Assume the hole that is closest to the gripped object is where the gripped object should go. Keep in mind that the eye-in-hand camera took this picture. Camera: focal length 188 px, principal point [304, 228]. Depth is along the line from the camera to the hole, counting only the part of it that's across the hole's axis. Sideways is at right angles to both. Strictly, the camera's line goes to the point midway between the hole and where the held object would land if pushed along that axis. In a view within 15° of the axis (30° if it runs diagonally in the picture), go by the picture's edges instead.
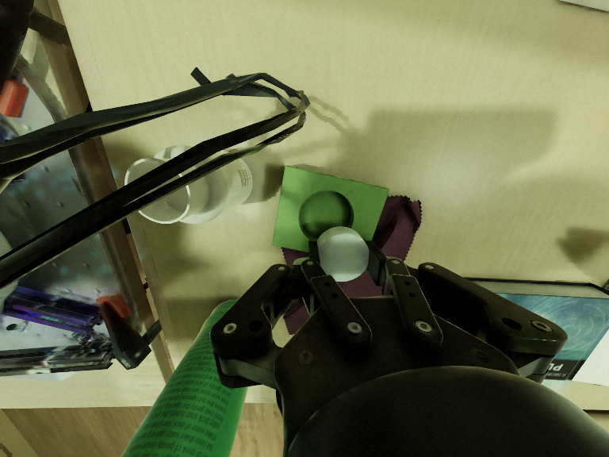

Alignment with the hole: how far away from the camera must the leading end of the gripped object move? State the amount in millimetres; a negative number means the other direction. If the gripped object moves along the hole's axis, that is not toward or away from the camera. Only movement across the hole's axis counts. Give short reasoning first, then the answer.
Leading end at [339, 249], hole at [326, 218]
Gap along the axis ≈ 1.2 mm
Pushed straight in, it lands at [339, 249]
Its miss has a component of 33.2 px further from the camera
Scale that way ≈ 1.05 px/mm
Offset = 33.2 / 1.05 = 31.6 mm
So: -31.6
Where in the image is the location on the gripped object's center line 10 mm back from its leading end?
[341, 254]
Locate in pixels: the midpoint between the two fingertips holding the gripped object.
[339, 249]
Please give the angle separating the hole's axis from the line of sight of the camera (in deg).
17
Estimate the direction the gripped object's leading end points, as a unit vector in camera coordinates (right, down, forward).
[0.00, -0.32, 0.95]
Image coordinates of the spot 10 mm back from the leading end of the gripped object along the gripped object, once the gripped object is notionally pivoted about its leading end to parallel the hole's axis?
[341, 254]
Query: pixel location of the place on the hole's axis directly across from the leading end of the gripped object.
[326, 218]
